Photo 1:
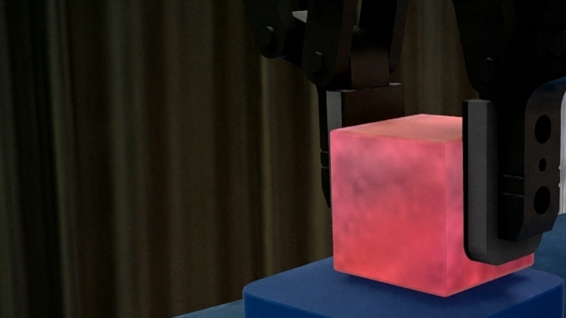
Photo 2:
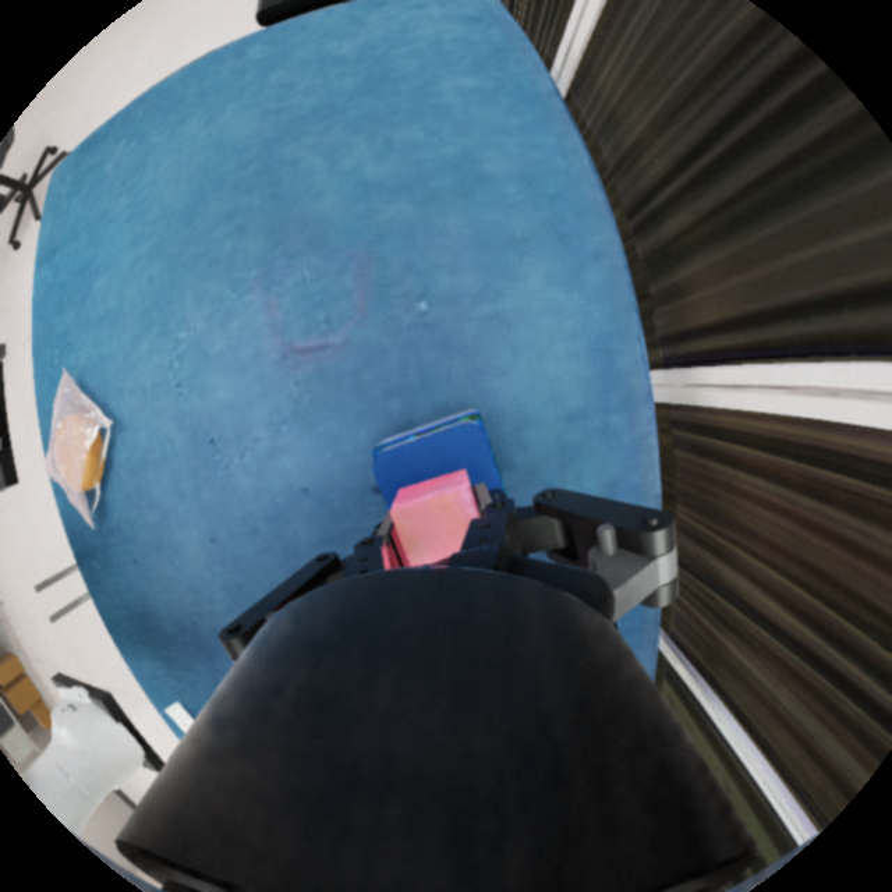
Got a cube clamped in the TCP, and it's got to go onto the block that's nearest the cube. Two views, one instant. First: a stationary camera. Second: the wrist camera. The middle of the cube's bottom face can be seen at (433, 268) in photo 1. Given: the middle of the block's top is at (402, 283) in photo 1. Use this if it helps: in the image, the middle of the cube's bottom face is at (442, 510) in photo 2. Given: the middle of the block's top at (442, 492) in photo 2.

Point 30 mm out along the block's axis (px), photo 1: (401, 162)
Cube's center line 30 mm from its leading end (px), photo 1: (431, 148)
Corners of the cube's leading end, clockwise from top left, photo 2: (398, 488), (465, 468), (484, 530), (420, 549)
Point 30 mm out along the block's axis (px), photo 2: (441, 511)
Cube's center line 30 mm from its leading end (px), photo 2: (441, 532)
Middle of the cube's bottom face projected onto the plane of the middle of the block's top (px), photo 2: (442, 509)
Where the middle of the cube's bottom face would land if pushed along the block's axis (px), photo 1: (433, 278)
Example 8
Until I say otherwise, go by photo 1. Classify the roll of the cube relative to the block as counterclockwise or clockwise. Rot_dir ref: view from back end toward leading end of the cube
Clockwise
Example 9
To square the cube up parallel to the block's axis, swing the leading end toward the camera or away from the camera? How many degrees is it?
Away, 1°
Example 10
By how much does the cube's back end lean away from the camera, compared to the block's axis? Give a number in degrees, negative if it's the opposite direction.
1
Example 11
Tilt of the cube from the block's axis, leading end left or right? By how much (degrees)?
0°
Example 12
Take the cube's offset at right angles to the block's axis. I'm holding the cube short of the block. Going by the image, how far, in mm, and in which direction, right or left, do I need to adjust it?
7 mm, left
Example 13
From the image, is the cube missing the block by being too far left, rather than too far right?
No
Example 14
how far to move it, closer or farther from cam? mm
closer, 5 mm
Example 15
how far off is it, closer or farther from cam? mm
farther, 5 mm
